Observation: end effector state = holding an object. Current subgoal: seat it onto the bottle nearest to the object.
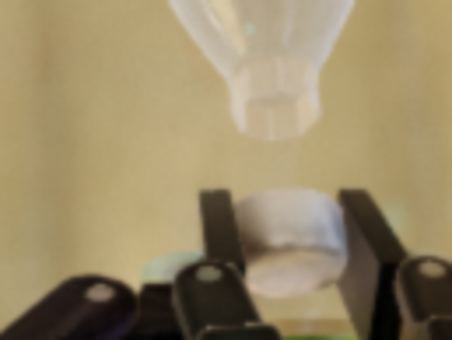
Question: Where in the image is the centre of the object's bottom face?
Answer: [282, 218]
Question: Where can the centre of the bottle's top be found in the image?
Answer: [276, 115]
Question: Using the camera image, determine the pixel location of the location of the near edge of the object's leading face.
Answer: [280, 185]
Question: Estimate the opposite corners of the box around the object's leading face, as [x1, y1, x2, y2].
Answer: [221, 185, 343, 246]
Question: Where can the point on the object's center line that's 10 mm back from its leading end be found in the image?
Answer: [286, 257]
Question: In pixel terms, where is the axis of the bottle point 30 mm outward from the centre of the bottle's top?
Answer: [284, 219]
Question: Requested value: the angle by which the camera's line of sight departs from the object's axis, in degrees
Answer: 60.8°
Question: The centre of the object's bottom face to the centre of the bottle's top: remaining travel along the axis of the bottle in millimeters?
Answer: 31.5 mm
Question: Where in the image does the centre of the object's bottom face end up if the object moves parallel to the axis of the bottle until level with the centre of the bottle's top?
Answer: [273, 107]
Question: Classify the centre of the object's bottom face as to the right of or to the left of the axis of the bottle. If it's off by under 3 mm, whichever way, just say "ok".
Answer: ok
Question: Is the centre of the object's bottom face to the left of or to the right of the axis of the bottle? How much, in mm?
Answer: left, 0.3 mm
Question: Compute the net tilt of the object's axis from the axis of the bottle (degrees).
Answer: 1.7°
